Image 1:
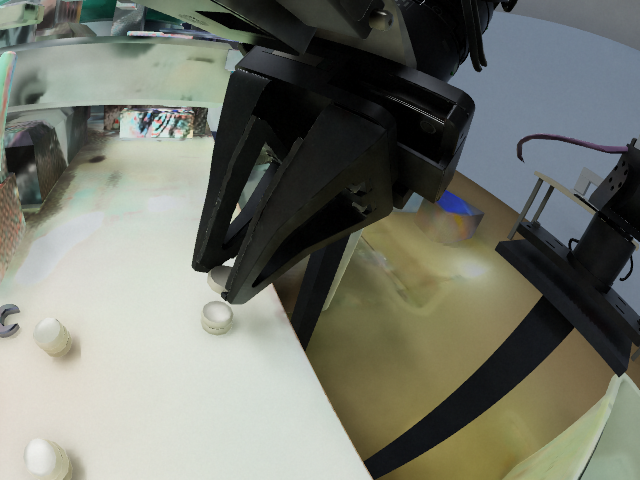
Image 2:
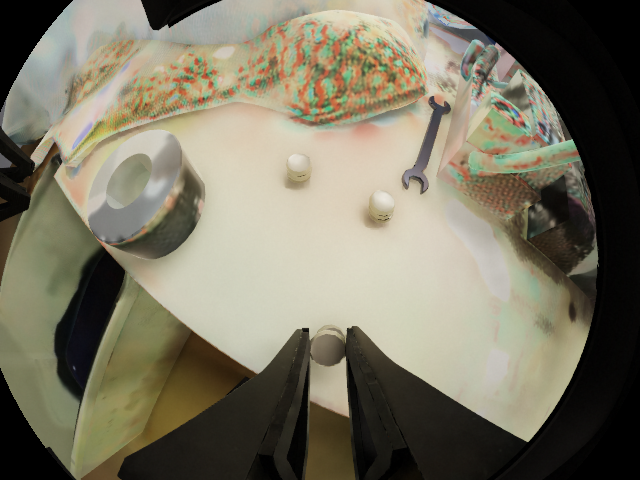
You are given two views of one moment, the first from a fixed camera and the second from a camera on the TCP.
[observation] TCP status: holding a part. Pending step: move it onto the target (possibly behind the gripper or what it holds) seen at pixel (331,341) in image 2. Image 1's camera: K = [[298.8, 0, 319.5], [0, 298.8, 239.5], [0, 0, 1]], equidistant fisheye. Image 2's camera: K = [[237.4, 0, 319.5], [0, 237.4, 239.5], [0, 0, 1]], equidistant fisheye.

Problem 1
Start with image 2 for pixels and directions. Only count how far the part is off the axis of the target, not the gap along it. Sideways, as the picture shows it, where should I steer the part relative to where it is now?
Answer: Further right

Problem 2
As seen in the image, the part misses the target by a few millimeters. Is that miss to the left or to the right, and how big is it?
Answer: To the left, 3.9 mm

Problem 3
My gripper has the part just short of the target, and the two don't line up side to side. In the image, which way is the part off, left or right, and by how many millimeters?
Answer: Left, 3.9 mm

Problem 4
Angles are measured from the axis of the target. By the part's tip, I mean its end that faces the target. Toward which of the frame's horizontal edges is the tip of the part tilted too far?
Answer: Toward the top edge

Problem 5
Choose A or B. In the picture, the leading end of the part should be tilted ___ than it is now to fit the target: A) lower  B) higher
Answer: A
